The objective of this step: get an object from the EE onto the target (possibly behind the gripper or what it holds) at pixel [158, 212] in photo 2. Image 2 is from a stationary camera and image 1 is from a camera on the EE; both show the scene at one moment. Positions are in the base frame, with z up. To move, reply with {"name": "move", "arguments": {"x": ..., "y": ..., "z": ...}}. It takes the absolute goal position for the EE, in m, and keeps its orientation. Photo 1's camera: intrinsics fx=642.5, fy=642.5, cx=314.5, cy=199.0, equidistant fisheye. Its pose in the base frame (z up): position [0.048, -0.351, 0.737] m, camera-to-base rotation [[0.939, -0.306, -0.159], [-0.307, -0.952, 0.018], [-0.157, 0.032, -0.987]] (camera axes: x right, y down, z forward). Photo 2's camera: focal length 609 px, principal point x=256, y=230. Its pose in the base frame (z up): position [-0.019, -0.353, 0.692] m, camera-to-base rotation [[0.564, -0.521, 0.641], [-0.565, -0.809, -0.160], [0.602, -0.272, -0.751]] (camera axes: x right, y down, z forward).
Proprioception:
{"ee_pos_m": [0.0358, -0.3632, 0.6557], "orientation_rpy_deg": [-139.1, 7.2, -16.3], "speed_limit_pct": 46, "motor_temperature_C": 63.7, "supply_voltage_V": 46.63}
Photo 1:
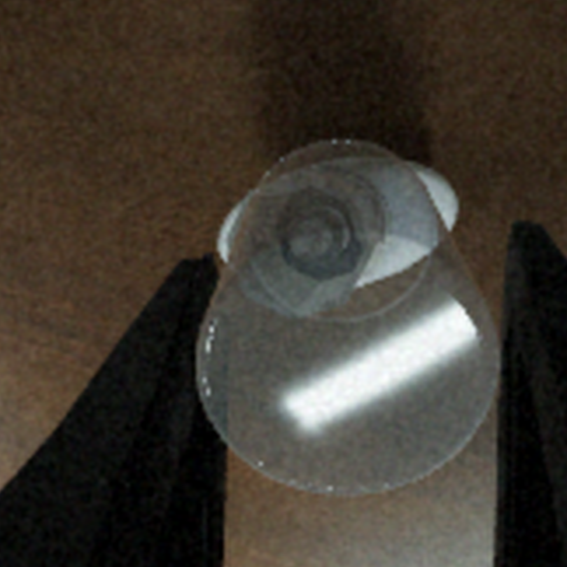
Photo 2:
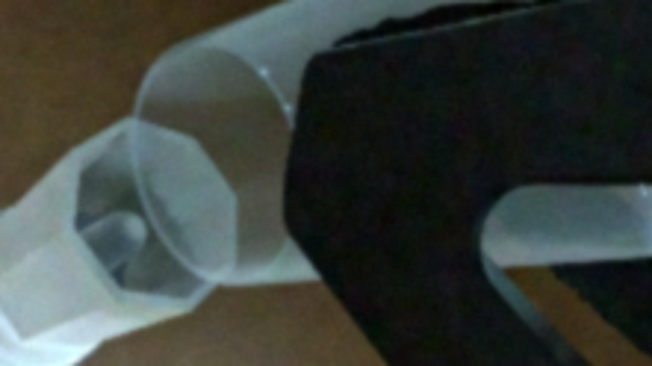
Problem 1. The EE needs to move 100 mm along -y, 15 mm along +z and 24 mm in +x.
{"name": "move", "arguments": {"x": 0.0598, "y": -0.4632, "z": 0.6707}}
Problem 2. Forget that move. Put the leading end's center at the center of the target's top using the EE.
{"name": "move", "arguments": {"x": 0.0268, "y": -0.3632, "z": 0.6492}}
